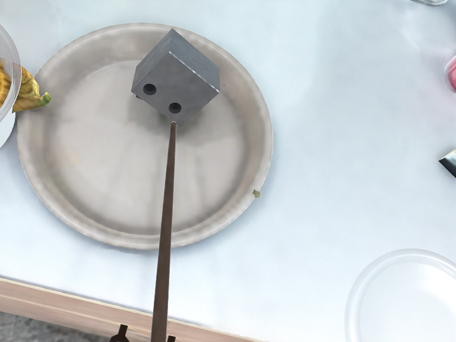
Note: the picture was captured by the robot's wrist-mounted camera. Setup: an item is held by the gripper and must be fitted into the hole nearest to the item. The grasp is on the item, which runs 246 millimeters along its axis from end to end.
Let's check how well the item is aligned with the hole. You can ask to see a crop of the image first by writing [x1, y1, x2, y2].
[130, 80, 230, 180]
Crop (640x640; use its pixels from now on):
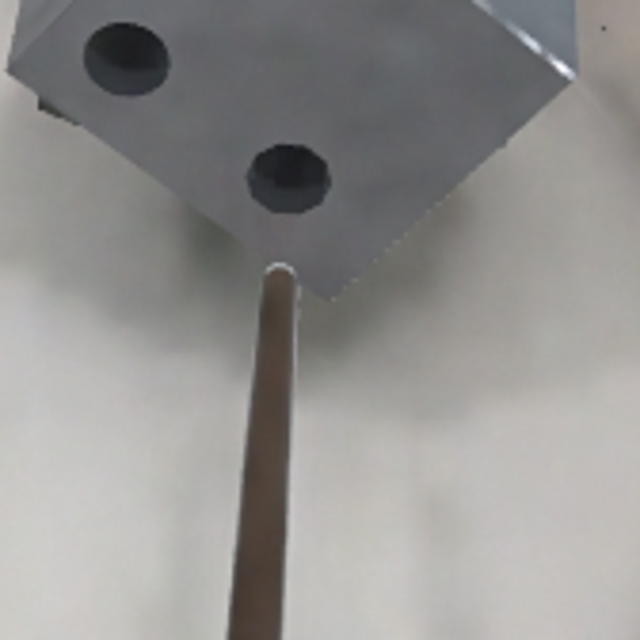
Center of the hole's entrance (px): (288, 179)
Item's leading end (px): (280, 274)
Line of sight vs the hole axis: 34 degrees
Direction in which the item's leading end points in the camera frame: [-0.04, -0.71, 0.71]
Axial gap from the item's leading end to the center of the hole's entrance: 21 mm
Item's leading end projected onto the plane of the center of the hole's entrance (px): (289, 166)
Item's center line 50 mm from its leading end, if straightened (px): (253, 583)
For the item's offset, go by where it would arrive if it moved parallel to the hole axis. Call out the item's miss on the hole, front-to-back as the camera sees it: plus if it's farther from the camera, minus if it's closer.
-2 mm
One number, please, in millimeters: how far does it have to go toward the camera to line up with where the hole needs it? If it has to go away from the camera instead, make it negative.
-2 mm
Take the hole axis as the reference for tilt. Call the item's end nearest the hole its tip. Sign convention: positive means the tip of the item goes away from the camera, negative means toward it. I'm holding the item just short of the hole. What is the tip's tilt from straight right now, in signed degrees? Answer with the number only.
-3
